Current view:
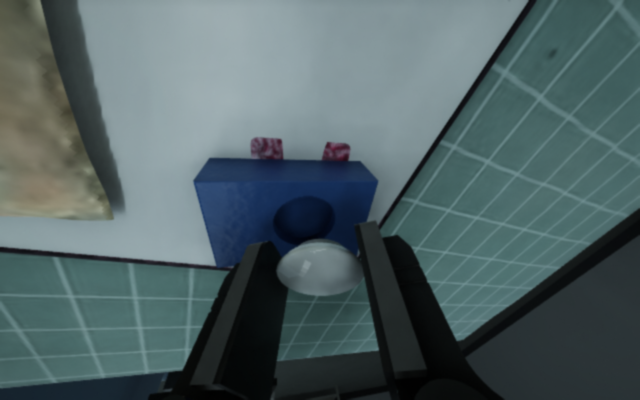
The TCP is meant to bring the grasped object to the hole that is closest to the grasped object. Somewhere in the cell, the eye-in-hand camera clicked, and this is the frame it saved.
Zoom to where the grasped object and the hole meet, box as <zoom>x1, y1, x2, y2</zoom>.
<zoom>200, 100, 450, 350</zoom>
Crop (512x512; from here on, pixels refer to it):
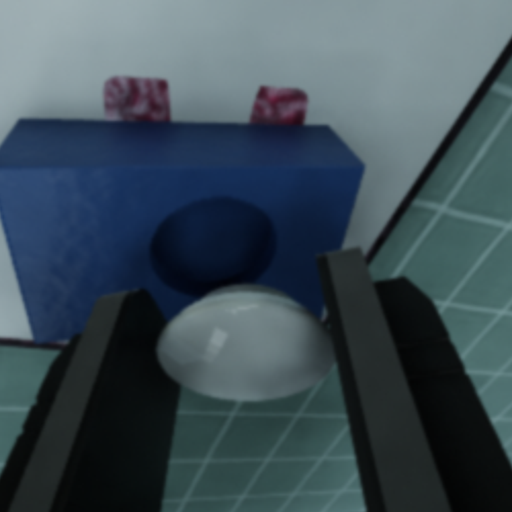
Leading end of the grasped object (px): (247, 319)
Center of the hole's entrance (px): (215, 251)
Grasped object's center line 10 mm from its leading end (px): (246, 373)
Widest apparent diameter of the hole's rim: 129 px
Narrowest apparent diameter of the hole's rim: 98 px
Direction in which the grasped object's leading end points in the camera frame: [0.01, -0.64, 0.77]
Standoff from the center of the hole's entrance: 34.8 mm
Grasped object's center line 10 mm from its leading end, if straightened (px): (259, 368)
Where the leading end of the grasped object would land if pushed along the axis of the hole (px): (220, 209)
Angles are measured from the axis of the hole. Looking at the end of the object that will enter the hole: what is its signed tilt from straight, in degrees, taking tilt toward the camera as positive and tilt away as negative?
5°
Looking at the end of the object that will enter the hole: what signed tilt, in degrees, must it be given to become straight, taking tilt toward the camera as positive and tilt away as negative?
-5°
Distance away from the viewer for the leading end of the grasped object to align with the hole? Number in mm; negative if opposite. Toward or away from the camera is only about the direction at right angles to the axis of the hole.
12.7
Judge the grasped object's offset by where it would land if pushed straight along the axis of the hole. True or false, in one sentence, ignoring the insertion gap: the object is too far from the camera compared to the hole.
False, it is not too far from the camera.
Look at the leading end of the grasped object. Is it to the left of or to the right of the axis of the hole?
Right
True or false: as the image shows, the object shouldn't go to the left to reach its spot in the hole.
False
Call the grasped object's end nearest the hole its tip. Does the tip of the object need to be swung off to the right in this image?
No.
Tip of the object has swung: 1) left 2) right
2
